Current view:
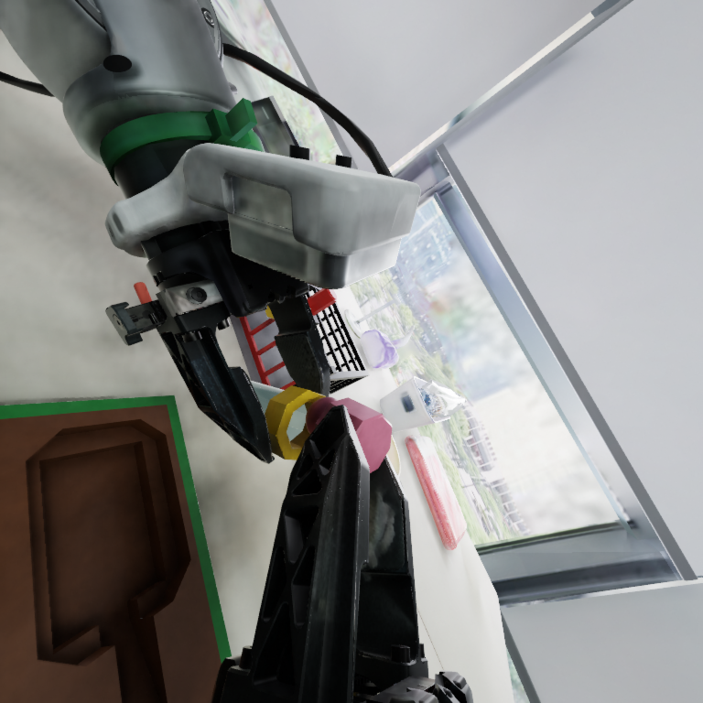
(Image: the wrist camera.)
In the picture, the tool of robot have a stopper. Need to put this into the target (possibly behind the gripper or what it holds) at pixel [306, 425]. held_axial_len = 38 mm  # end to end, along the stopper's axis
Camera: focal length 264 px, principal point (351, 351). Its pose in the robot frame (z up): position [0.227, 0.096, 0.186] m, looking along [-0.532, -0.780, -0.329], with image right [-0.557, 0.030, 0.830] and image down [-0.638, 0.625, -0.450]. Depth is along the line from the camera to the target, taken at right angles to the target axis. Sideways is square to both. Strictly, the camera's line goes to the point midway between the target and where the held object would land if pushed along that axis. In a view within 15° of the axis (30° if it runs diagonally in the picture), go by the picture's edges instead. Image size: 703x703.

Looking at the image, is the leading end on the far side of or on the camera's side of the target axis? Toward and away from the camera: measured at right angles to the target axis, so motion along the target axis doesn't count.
Far side
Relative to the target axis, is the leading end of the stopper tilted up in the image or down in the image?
Up
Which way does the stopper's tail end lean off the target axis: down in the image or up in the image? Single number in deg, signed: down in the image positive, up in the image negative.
9
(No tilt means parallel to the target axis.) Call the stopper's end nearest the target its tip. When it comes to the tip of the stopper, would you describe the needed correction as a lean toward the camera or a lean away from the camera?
Toward
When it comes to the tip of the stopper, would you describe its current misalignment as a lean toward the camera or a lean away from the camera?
Away
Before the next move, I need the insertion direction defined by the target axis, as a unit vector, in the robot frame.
[0.16, -0.56, -0.81]
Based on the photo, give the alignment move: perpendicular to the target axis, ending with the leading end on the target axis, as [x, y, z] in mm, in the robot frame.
[1.3, 6.9, -4.5]
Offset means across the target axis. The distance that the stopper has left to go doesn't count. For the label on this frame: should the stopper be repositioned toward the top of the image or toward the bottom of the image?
Bottom
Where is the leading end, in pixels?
(320, 414)
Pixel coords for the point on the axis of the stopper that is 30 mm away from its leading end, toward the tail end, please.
(359, 439)
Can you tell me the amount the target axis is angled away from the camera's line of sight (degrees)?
46°
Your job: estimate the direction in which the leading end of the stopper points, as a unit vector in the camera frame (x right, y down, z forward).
[-0.66, -0.19, 0.72]
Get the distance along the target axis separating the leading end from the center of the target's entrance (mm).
3 mm
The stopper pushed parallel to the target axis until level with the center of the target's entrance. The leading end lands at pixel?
(316, 413)
